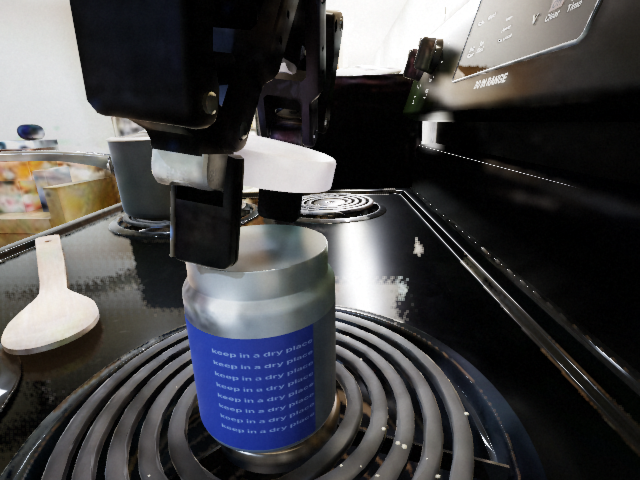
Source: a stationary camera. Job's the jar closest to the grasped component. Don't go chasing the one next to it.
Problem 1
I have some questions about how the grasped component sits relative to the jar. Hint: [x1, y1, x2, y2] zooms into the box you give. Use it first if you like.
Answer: [110, 30, 420, 340]
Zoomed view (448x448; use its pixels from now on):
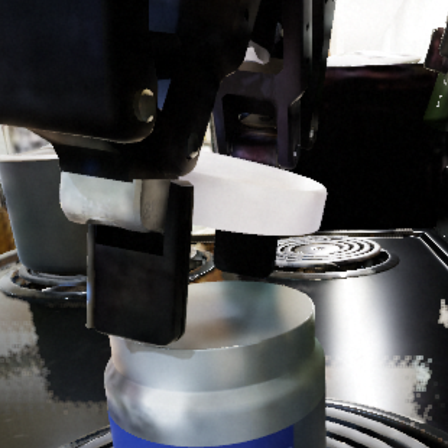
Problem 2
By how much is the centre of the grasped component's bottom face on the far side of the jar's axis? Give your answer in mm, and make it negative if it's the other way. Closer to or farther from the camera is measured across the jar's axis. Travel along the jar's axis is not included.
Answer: 6.7
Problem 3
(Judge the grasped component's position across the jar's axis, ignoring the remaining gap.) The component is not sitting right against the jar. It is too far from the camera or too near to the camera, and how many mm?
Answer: Too far from the camera, by 6.7 mm.
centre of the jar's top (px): [214, 307]
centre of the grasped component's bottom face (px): [206, 202]
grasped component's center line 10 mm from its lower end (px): [211, 167]
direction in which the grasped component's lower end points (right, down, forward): [-0.21, 0.93, 0.31]
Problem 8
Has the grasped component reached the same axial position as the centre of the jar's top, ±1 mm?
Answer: no
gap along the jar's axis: 29.1 mm
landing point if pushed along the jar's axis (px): [214, 300]
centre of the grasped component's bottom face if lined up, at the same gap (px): [205, 205]
